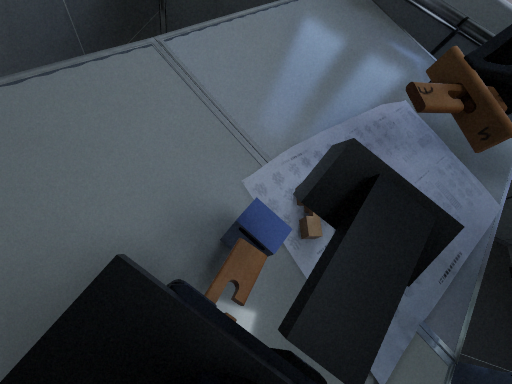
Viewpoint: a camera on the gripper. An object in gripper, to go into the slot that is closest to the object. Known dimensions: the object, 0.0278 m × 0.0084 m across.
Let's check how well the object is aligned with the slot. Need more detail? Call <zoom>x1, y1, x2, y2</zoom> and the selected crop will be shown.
<zoom>190, 200, 310, 320</zoom>
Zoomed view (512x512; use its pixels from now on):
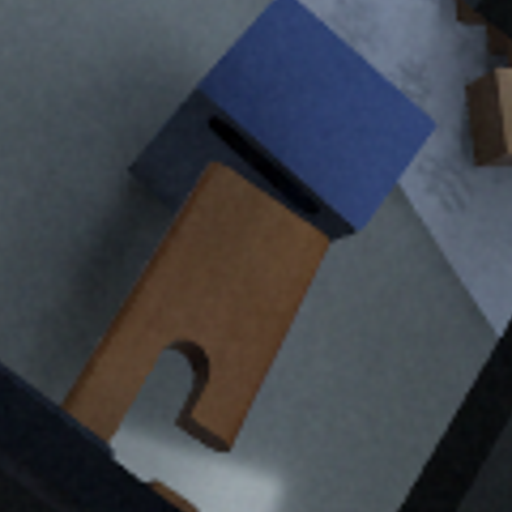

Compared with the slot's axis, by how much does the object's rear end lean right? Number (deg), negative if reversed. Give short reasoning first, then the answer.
Leading end at (267, 207)
30 mm back along its center line: (190, 346)
If it were straight, that would be at (165, 336)
The difference has a component of 25.2 px right
At about 5.82 px/mm, that's 25.2 / 5.82 = 4.3 mm
Its rear end leans asin(4.3 / 30) = 8° that way, so its leading end points left
So: 8

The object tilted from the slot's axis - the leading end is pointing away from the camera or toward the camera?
Away

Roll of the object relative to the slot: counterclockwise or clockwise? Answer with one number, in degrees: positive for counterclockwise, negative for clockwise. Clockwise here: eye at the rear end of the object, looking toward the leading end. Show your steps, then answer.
Across its leading end, its midline runs from (207, 165) to (326, 248)
Matched to the slot, that would run from (207, 165) to (325, 248)
So it's rolled about 0°
So: 0

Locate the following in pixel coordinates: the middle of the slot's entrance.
(262, 166)

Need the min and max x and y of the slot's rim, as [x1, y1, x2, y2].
[208, 117, 318, 215]

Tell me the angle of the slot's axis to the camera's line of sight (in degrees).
70

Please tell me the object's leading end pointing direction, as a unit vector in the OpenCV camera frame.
[0.43, -0.64, 0.63]

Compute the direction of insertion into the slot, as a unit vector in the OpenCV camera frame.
[0.59, -0.64, 0.49]

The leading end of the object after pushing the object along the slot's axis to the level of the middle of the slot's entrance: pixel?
(291, 176)
